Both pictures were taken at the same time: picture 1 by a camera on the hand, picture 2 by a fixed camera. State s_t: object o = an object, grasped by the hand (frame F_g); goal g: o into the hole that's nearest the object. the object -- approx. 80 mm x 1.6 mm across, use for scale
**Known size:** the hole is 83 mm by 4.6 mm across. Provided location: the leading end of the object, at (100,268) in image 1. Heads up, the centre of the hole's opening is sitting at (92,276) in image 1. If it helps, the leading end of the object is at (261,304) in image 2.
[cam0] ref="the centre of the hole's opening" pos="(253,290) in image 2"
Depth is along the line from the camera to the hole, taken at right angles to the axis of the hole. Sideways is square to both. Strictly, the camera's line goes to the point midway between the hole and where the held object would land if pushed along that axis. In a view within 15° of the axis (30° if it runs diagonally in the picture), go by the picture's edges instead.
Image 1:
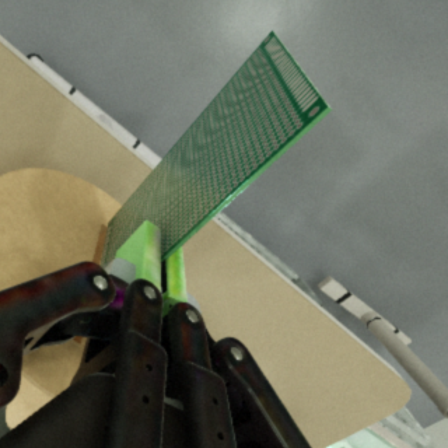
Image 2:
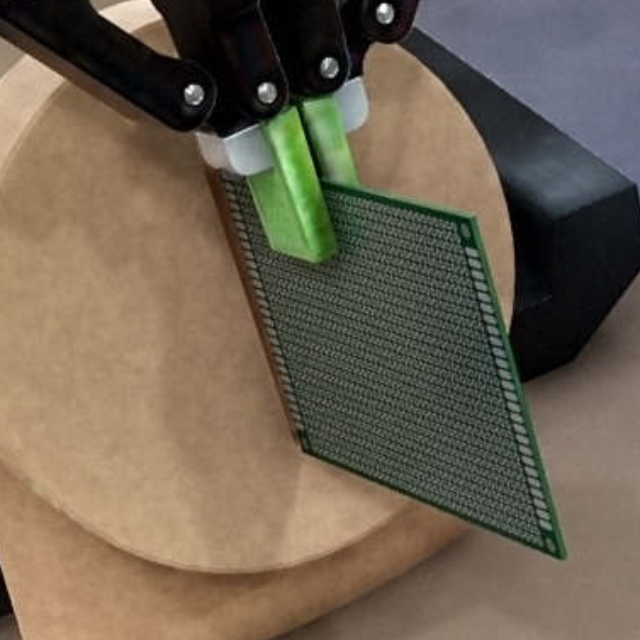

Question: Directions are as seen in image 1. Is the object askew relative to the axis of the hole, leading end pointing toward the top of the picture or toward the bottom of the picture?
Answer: down
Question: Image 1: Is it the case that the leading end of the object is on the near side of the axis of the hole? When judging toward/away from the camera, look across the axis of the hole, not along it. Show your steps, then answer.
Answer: Image 1: leading end at (100,268), hole at (92,276)
Image 2: leading end at (261,304), hole at (253,290)
Let g be the gap along the axis, d the offset away from image 1's camera, and s the offset downward in image 1
s ≈ -0.8 mm
In image 1 it looks 5.8 mm out along the axis: 0.75 g + 0.66 d = 5.8
In image 2 it looks 2.5 mm across the axis (down is positive): 0.97 d + 0.23 s = 2.5
Solving: g = 5.3 mm, d = 2.8 mm
Final answer: no
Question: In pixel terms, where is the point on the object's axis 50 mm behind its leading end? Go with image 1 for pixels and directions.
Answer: (160,204)
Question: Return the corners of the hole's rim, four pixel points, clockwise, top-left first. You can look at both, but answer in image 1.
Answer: (102,223), (107,227), (80,344), (72,339)
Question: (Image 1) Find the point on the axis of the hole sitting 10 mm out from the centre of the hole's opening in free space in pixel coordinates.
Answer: (104,267)
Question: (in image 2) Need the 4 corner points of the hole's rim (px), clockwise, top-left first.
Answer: (192,136), (209,129), (312,440), (296,447)
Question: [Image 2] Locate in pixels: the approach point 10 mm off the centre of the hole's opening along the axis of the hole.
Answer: (267,295)
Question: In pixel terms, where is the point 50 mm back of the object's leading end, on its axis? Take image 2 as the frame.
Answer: (360,337)
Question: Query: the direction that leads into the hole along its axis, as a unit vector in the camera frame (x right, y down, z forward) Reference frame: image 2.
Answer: [-0.38, -0.12, 0.92]
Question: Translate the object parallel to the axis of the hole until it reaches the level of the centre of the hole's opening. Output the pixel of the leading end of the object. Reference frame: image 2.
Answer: (254,301)
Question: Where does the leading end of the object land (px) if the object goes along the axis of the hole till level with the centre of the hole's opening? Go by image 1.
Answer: (94,272)
